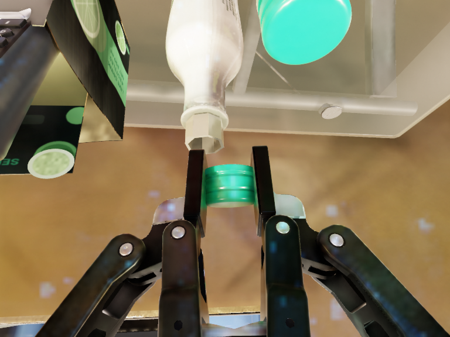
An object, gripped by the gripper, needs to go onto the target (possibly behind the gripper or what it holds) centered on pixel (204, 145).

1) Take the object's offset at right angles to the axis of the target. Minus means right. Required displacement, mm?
12.1 mm
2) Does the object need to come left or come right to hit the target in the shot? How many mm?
Left, 12.1 mm
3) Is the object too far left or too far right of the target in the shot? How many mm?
Right, 12.1 mm
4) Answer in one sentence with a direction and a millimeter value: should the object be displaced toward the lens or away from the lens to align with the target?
It should be displaced 2.2 mm away from the lens.
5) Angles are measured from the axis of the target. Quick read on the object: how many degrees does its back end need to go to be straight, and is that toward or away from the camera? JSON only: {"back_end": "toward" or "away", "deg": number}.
{"back_end": "toward", "deg": 10}
